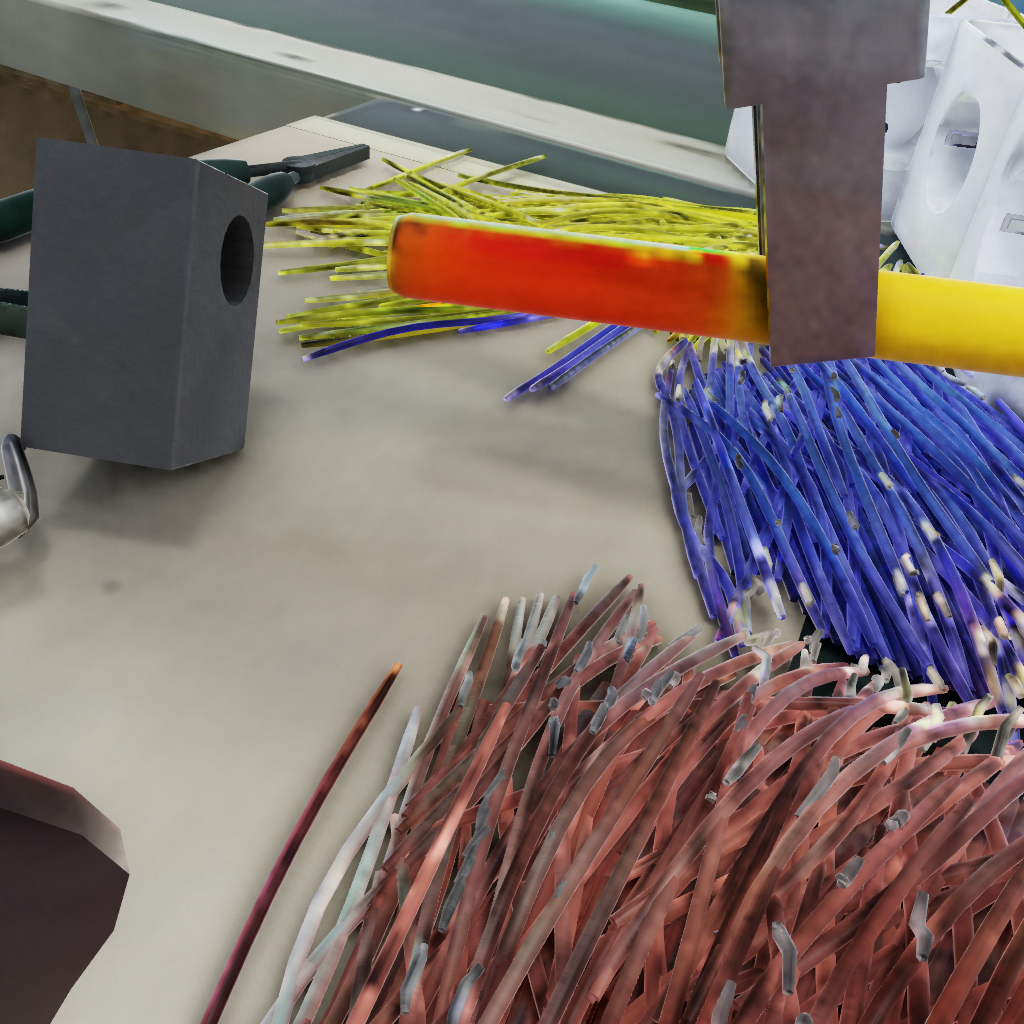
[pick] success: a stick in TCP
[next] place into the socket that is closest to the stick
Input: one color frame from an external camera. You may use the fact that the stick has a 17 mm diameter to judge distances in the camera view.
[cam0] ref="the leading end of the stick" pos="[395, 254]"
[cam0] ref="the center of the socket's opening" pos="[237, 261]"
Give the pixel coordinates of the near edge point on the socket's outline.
[220, 259]

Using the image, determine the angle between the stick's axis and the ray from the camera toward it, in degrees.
78°

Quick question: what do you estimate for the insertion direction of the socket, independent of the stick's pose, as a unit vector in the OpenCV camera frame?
[-0.99, -0.16, 0.06]

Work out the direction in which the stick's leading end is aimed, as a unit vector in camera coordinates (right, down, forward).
[-0.99, -0.14, 0.07]

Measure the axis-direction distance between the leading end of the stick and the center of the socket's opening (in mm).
33 mm

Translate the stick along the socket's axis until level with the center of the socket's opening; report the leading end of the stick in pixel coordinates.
[240, 231]

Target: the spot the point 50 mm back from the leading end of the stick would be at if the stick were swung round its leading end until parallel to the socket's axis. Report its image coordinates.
[636, 288]

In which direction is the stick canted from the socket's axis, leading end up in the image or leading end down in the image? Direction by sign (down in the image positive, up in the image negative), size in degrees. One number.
+1

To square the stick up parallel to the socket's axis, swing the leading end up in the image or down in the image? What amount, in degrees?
Up, 1°
